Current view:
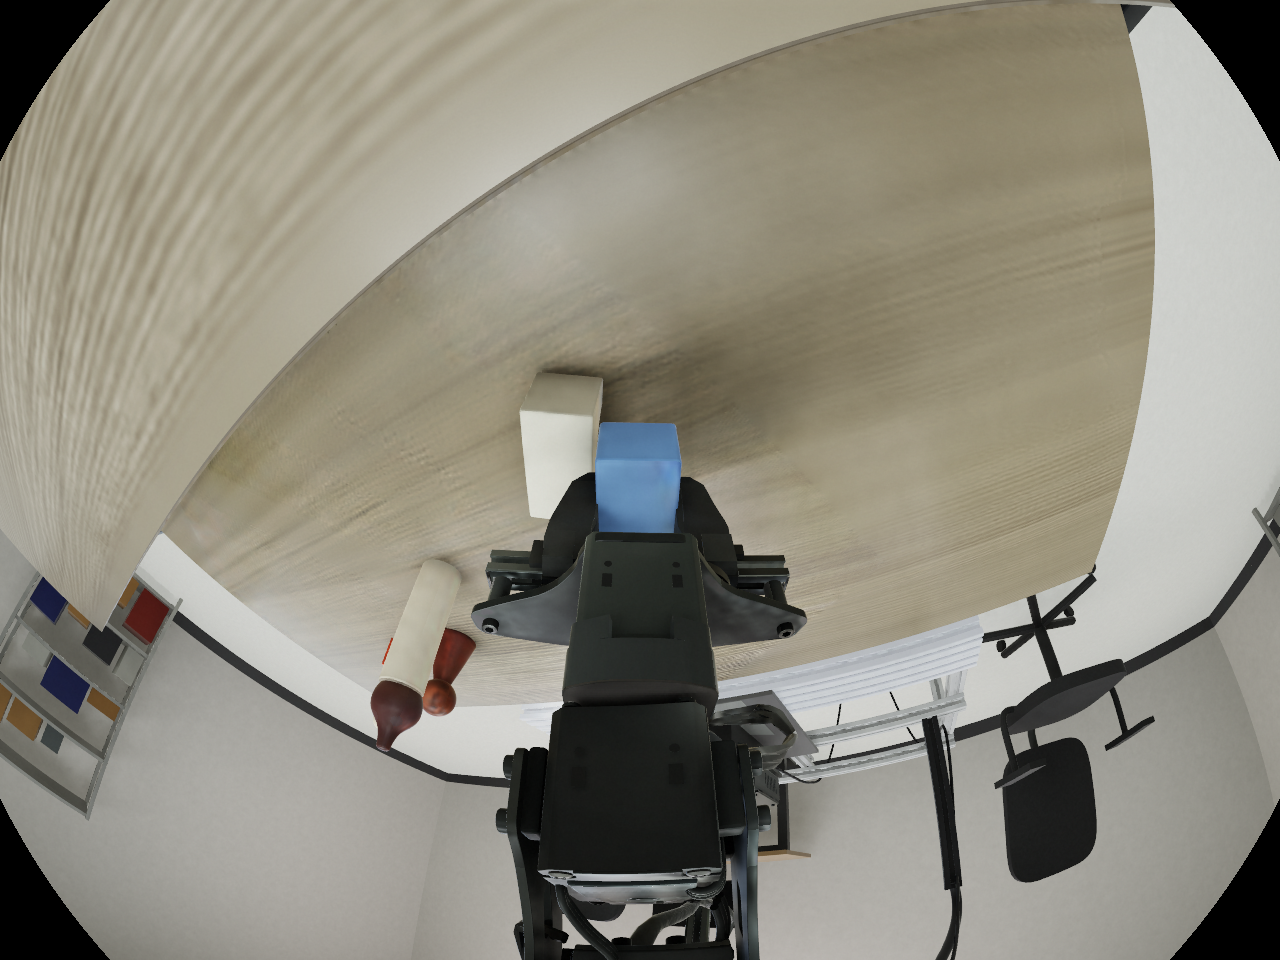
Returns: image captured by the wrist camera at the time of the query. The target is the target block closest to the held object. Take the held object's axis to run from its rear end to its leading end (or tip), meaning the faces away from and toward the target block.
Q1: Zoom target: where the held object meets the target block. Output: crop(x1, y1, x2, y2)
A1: crop(370, 300, 800, 730)
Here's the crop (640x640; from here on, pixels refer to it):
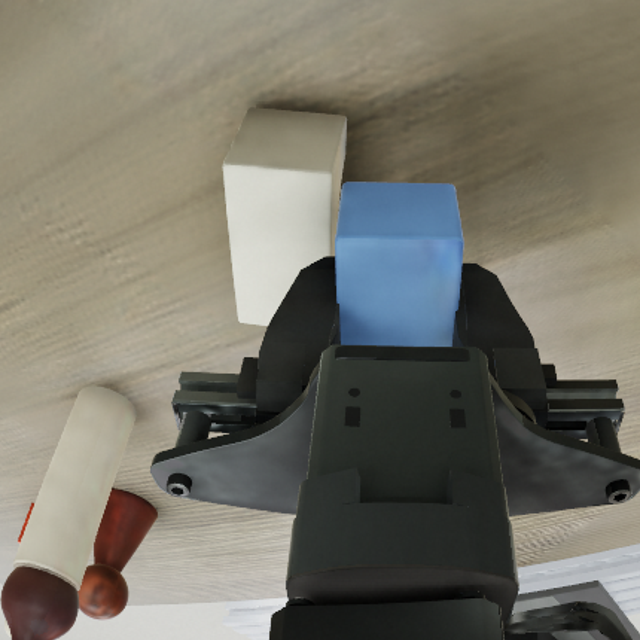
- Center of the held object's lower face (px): (396,280)
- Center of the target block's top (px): (279,257)
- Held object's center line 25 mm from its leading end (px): (396,338)
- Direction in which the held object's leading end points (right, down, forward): [-0.01, -0.55, 0.83]
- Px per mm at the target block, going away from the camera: 2.5
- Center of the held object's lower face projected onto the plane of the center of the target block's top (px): (398,264)
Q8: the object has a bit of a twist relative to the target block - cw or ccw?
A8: ccw
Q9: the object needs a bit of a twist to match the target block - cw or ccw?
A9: cw
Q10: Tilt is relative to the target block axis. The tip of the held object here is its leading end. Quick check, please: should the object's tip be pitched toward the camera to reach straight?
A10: Yes
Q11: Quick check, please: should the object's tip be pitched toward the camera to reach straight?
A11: Yes
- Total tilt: 11°
